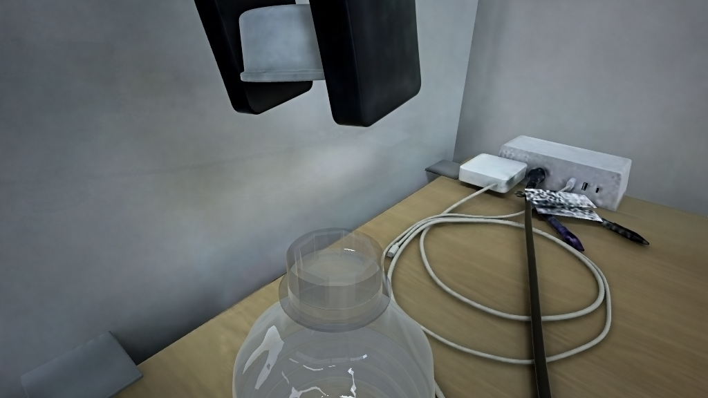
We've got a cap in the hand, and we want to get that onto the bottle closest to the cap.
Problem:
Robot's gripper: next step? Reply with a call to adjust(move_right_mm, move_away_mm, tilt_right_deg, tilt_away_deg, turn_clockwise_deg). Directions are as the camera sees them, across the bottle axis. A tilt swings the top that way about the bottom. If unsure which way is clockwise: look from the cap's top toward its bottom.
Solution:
adjust(4.7, -3.5, 3, -6, 0)
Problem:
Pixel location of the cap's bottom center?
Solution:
[311, 77]
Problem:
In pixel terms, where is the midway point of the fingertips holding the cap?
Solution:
[323, 104]
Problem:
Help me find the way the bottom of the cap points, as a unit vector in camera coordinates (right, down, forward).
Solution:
[0.04, 0.93, 0.36]
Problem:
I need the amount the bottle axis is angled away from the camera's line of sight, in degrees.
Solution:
54.0
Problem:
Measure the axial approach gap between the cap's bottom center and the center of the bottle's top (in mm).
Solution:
42.9
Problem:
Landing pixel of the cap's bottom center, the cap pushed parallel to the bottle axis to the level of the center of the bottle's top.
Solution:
[317, 245]
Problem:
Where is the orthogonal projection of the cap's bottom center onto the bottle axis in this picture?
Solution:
[334, 80]
